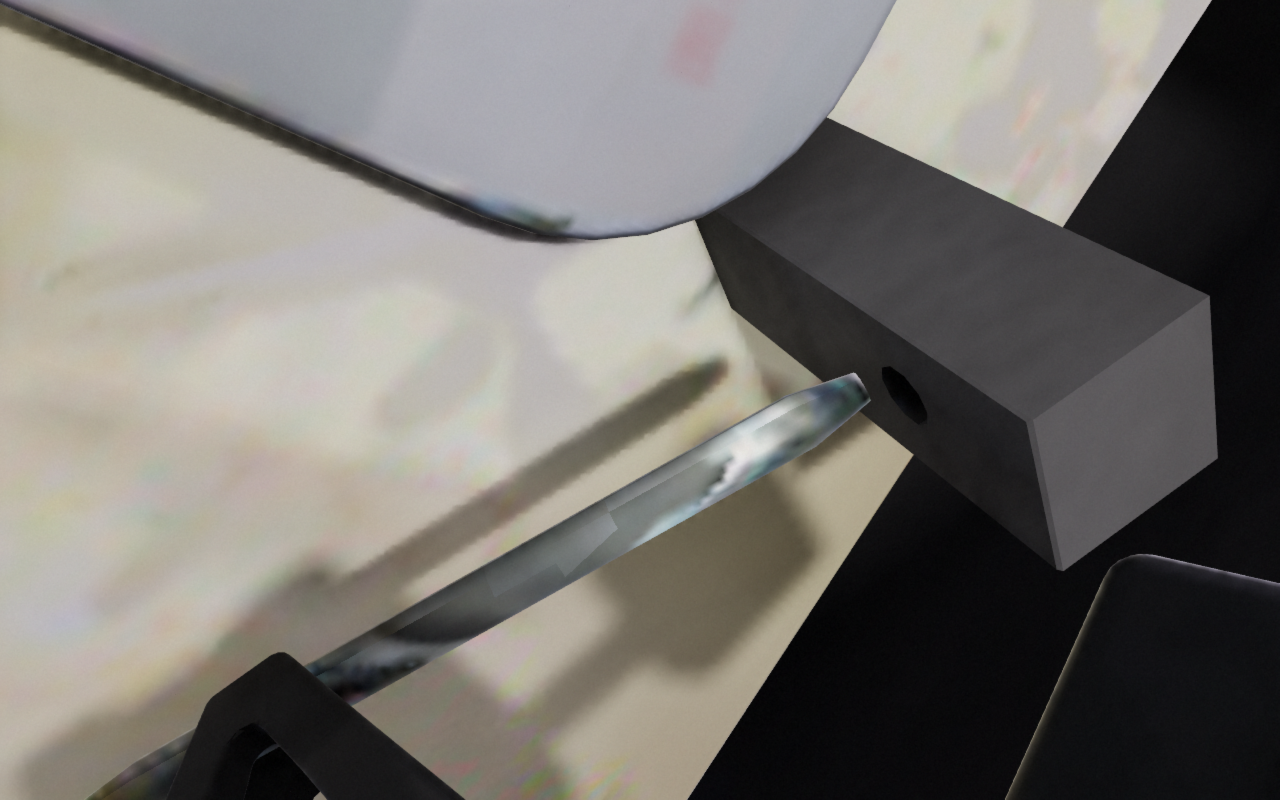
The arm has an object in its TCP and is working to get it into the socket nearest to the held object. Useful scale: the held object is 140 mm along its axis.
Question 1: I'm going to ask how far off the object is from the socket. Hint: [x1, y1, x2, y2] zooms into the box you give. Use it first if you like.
[710, 220, 1030, 540]
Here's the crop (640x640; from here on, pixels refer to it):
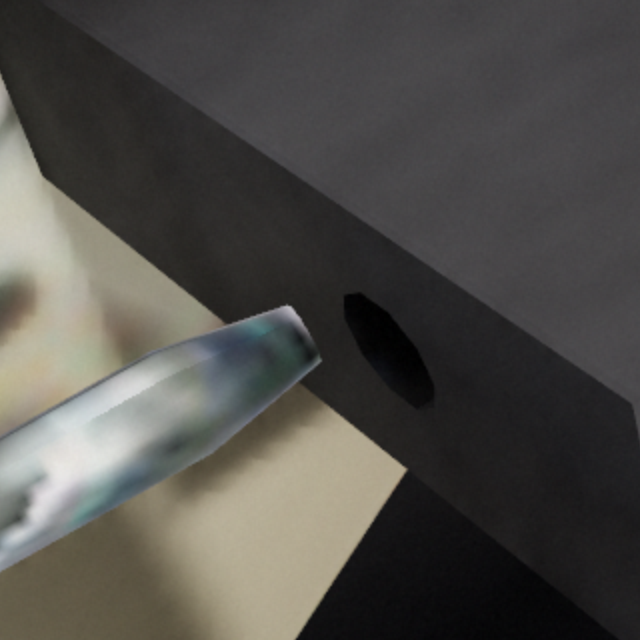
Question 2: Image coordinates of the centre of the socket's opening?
(388, 351)
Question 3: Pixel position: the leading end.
(304, 333)
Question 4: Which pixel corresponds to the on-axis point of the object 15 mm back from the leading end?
(133, 428)
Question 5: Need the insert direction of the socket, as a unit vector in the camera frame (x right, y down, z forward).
[0.83, -0.55, 0.13]
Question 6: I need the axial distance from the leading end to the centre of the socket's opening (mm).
5
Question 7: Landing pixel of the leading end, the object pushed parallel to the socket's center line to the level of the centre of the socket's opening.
(355, 298)
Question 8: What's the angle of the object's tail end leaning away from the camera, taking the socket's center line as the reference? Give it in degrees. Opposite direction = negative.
10
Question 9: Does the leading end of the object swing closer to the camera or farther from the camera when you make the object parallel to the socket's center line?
farther
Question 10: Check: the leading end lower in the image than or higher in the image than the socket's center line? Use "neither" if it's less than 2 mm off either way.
higher
